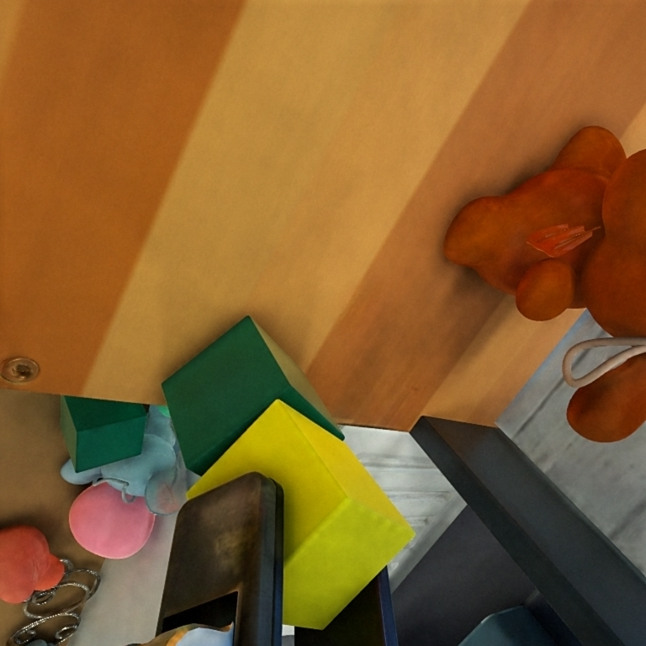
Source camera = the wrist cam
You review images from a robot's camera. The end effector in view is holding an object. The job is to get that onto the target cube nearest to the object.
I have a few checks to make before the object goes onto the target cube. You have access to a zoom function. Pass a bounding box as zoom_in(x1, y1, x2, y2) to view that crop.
zoom_in(120, 280, 480, 640)
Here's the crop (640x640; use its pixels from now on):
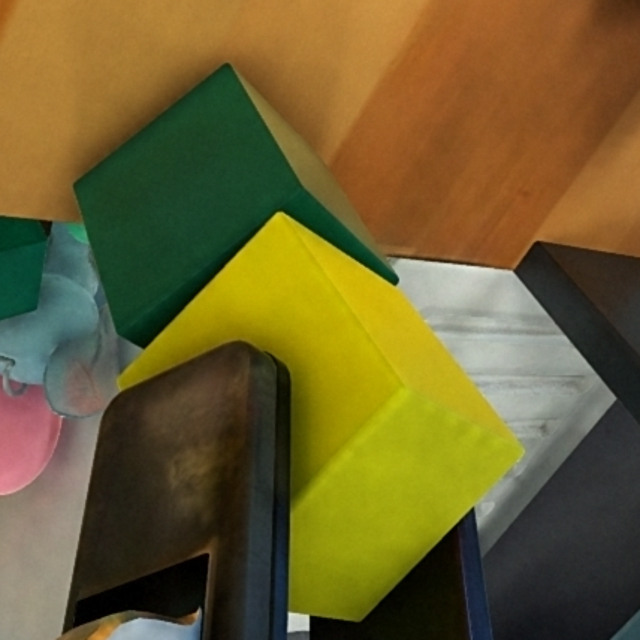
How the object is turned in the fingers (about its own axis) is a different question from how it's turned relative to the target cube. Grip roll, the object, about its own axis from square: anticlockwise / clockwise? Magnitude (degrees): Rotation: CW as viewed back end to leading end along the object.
Anticlockwise, 3°
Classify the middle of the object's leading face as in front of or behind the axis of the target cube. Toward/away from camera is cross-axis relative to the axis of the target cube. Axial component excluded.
Behind
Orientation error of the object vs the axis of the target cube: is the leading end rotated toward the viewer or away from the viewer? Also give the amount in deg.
Away, 2°
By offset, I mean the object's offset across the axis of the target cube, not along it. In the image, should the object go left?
No
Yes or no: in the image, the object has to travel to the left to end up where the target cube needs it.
No
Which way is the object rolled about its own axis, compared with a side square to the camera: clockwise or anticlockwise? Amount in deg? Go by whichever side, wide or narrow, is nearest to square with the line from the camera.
Anticlockwise, 21°
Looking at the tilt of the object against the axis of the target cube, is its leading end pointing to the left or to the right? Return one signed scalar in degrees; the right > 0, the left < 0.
-4
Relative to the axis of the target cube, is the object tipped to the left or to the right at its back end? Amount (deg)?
Right, 4°
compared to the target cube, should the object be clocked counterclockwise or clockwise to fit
clockwise
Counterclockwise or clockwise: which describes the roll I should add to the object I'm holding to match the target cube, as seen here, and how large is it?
Clockwise, 6°.
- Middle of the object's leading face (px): [268, 329]
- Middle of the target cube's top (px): [270, 307]
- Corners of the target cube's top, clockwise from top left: [112, 336], [303, 186], [404, 282], [244, 408]
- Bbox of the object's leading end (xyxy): [112, 207, 400, 432]
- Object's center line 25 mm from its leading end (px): [360, 486]
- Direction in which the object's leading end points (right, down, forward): [-0.48, -0.48, 0.73]
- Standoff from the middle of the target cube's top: 2 mm
